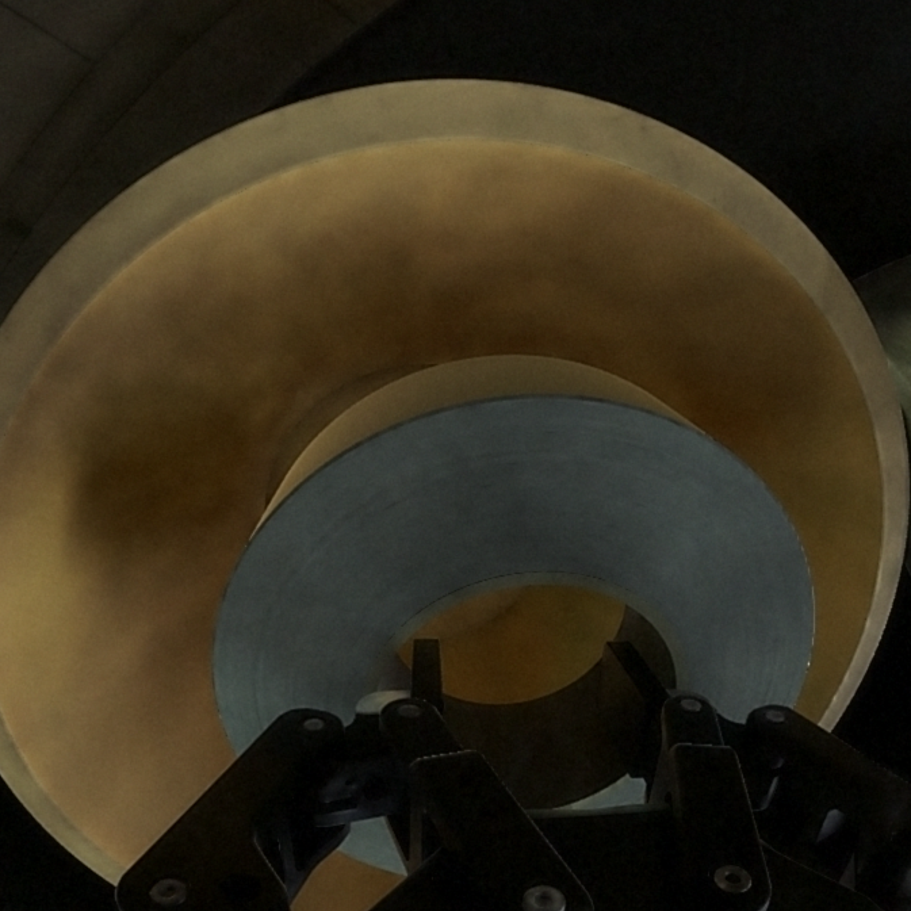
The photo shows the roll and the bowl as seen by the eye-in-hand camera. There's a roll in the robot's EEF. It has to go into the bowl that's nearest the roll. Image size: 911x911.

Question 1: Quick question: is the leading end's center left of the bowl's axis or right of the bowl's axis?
Right
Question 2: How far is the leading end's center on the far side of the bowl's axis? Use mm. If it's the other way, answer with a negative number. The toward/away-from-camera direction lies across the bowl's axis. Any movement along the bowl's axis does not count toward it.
-11.3
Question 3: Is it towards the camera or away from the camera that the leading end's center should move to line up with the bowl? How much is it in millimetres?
11.3 mm away
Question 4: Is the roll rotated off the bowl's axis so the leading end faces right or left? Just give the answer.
Right
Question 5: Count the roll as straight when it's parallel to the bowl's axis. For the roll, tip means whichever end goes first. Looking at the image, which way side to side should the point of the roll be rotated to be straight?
Left
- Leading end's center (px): (507, 611)
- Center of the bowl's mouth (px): (463, 633)
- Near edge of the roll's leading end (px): (425, 368)
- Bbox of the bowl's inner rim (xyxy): [83, 222, 791, 864]
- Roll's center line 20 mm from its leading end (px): (515, 649)
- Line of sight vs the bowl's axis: 34°
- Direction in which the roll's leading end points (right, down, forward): [-0.03, -0.52, 0.86]
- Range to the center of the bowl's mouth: 20.8 cm
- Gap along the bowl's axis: 13.4 mm
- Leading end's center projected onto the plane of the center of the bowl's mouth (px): (498, 590)
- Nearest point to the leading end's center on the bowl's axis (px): (469, 656)
